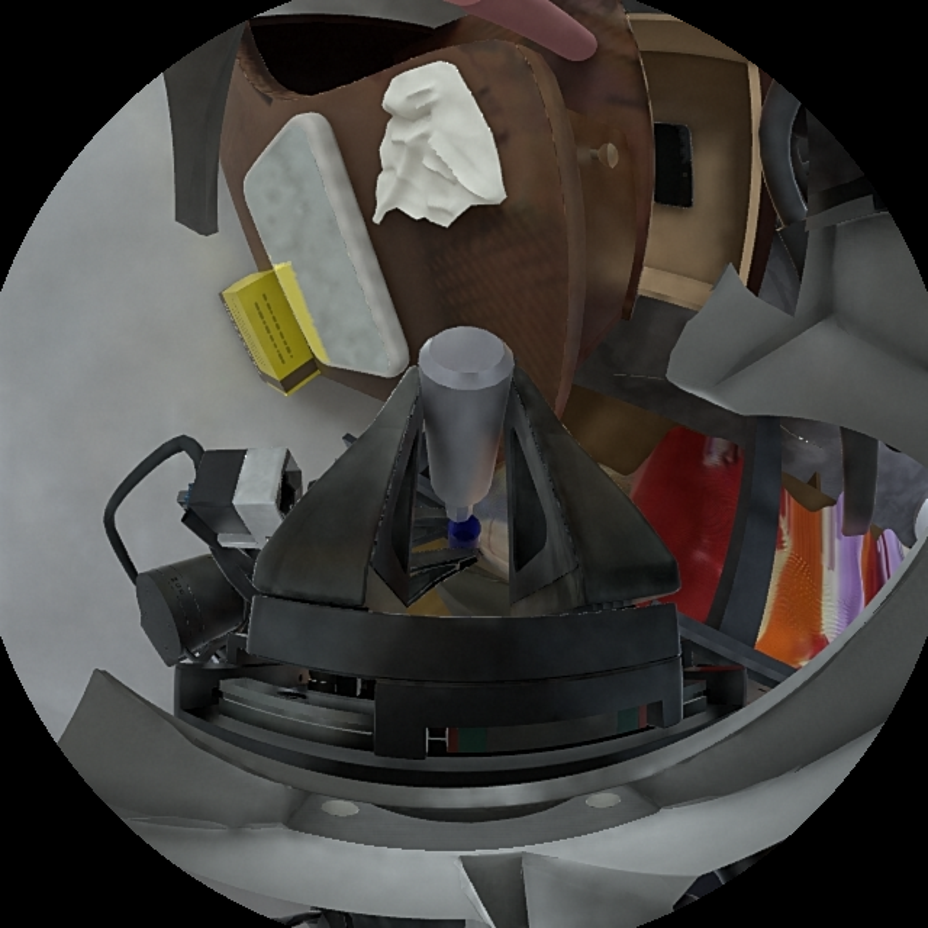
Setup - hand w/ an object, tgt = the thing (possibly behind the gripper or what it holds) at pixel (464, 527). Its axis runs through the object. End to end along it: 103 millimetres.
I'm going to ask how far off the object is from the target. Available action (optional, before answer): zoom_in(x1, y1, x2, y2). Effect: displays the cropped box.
zoom_in(370, 440, 520, 590)
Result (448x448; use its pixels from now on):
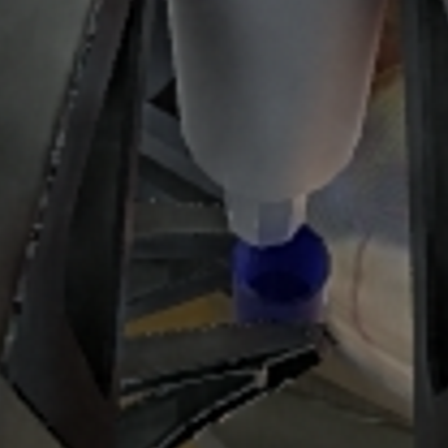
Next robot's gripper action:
Tilt the object's tail end 4.6° to the far side, pivoting on its leading end. Shift the object 3.5 mm right and 4.1 mm to the near side. Then slide it straight in.
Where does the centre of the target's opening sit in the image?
[281, 262]
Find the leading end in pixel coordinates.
[264, 211]
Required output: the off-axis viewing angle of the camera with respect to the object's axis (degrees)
24.2°
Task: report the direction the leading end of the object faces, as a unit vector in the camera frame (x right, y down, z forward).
[-0.03, 0.53, 0.85]
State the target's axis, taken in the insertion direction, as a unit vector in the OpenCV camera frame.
[-0.03, 0.60, 0.80]
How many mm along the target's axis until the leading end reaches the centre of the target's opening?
11.2 mm
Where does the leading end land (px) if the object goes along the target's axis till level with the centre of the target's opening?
[263, 240]
